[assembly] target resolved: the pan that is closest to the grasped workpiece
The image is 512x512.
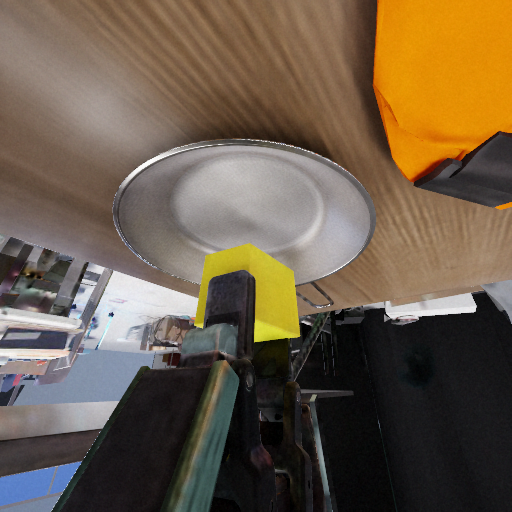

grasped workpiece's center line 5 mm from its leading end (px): x=251, y=270
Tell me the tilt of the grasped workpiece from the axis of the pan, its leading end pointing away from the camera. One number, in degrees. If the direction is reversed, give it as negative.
6
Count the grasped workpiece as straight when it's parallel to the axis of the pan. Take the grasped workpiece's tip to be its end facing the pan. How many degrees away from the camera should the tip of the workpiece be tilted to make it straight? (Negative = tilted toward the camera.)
-6°
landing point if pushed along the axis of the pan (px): x=251, y=254
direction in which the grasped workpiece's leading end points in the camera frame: [0.01, -0.81, 0.58]
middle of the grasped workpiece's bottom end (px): x=251, y=263
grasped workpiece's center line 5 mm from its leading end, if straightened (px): x=251, y=271
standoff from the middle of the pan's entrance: 6 mm
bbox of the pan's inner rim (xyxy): [119, 148, 368, 288]
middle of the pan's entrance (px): x=245, y=248
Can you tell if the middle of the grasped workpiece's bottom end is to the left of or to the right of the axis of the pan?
right
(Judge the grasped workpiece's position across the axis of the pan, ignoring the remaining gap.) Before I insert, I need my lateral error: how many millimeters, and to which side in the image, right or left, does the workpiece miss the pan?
4 mm, right
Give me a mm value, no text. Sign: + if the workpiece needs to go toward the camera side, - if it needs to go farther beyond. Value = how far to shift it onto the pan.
7
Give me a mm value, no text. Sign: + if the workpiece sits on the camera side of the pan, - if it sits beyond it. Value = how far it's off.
-7
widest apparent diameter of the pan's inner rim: 249 px
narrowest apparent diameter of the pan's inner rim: 141 px
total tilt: 6°
